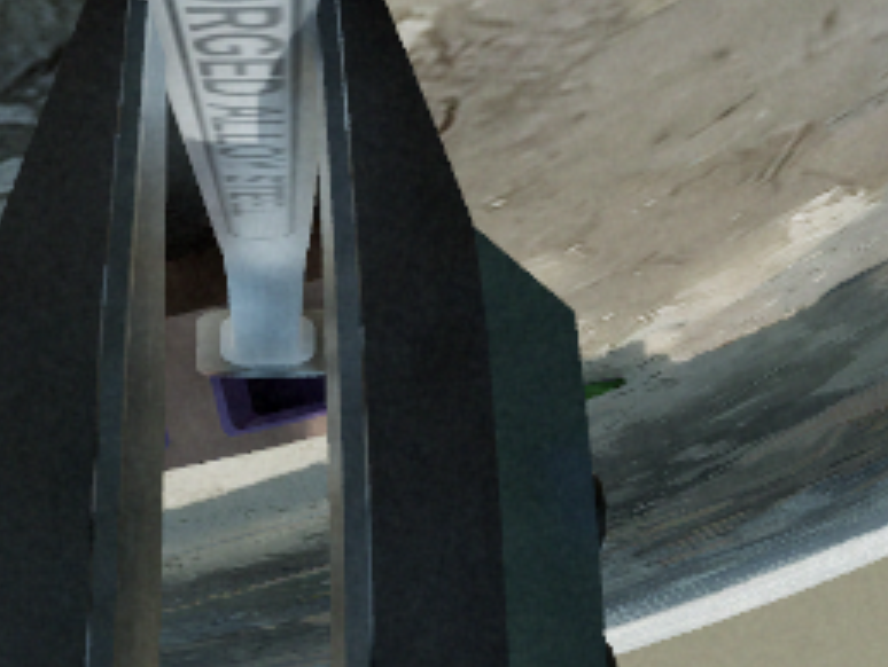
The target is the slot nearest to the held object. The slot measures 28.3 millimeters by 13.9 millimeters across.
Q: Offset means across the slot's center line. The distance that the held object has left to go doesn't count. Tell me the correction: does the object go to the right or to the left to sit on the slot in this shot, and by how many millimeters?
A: To the right, 1 millimeter

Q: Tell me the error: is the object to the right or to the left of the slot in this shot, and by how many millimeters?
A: To the left, 1 millimeter

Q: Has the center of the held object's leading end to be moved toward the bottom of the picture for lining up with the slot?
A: Yes

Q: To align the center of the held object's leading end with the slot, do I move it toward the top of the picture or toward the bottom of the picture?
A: Down

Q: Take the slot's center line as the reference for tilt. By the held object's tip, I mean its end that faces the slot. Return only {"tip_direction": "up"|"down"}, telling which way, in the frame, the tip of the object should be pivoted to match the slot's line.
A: {"tip_direction": "up"}

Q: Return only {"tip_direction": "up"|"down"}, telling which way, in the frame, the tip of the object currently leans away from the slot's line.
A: {"tip_direction": "down"}

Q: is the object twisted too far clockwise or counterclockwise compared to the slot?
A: clockwise

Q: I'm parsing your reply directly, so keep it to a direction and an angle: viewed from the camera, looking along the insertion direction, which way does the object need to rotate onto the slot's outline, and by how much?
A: counterclockwise 13°

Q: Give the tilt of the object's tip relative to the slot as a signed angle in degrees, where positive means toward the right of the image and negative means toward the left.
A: -8°

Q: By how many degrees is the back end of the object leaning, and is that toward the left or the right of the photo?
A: 8°, toward the right.
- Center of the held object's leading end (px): (268, 349)
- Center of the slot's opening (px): (290, 385)
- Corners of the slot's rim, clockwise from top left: (217, 369), (347, 337), (363, 400), (233, 431)
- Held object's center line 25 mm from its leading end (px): (267, 337)
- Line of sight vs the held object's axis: 5°

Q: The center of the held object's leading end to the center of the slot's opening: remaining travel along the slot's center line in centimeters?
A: Hard to tell when looking along the axis: about 1.4 to 4 cm. A side view would help.
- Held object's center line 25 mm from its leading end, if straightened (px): (248, 356)
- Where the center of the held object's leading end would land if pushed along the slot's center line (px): (283, 344)
